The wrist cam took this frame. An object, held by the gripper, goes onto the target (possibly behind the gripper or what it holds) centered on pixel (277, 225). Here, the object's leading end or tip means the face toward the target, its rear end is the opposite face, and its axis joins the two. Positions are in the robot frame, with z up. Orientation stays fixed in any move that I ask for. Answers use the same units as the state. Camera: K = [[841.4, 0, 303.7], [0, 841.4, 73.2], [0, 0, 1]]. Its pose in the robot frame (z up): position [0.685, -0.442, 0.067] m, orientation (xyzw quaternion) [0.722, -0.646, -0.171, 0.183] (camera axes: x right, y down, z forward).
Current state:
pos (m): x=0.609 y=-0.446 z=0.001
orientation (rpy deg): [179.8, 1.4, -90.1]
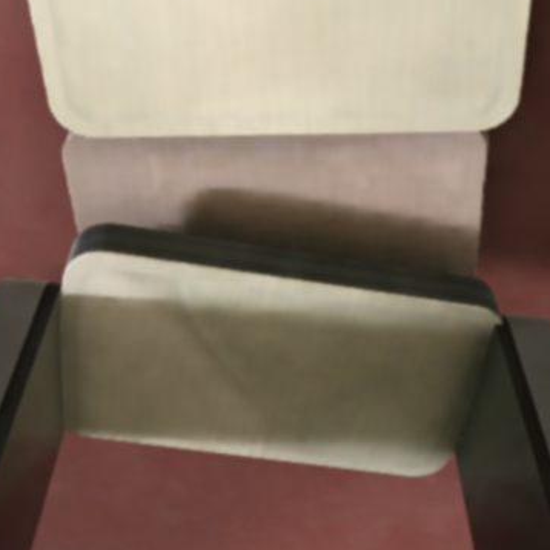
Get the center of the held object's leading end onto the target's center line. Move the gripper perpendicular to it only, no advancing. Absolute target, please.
x=0.620 y=-0.445 z=0.001

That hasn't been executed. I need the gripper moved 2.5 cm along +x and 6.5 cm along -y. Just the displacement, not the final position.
x=0.025 y=-0.065 z=0.000
